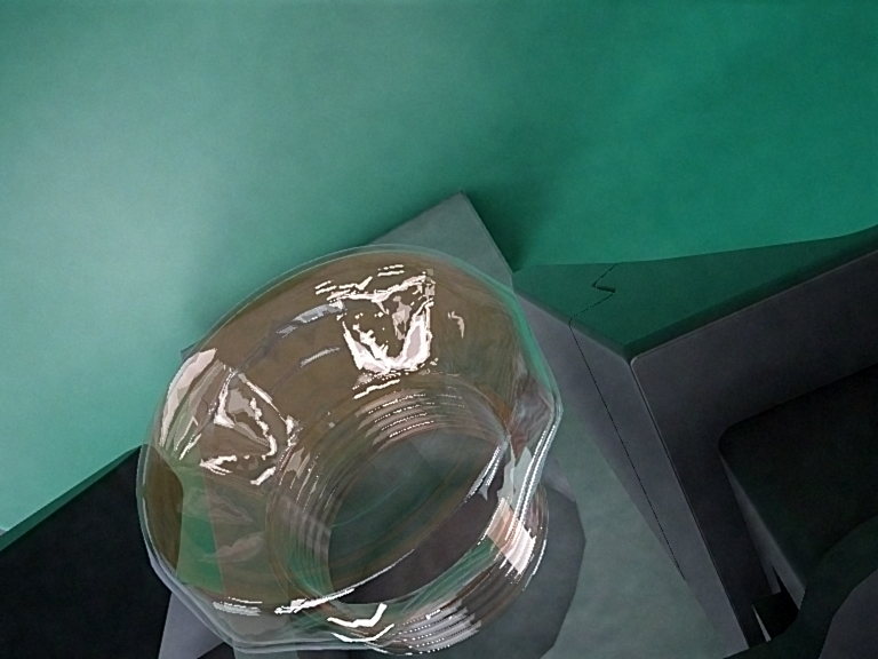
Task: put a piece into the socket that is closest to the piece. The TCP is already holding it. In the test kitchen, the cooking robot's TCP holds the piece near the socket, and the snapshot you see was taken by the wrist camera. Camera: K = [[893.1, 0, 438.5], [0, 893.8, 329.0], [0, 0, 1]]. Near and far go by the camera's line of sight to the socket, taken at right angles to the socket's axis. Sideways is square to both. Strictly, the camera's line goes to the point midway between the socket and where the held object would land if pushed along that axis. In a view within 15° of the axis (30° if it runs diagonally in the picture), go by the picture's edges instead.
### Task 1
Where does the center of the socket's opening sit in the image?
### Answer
(427, 554)

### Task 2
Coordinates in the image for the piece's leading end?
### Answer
(428, 530)

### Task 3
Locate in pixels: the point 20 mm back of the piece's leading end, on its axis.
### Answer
(381, 476)

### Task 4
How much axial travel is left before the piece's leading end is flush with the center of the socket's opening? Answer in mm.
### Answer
2 mm

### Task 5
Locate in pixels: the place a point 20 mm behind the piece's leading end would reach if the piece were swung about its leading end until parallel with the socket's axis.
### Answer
(379, 479)

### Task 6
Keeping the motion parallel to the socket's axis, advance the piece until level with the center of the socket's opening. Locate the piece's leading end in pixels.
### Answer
(432, 534)

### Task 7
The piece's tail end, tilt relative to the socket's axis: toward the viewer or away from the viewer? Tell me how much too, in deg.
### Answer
away, 1°

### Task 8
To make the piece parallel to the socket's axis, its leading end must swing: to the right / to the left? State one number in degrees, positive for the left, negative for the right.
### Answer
-1

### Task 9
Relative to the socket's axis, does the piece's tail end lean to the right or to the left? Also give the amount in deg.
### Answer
right, 1°

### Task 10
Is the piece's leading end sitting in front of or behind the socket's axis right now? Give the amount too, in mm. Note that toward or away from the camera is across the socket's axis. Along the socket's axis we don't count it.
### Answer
behind, 2 mm

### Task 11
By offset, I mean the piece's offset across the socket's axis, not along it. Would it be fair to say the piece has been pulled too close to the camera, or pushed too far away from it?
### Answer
pushed

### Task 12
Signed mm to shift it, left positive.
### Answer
3 mm

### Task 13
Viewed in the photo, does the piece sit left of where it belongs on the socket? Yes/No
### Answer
No
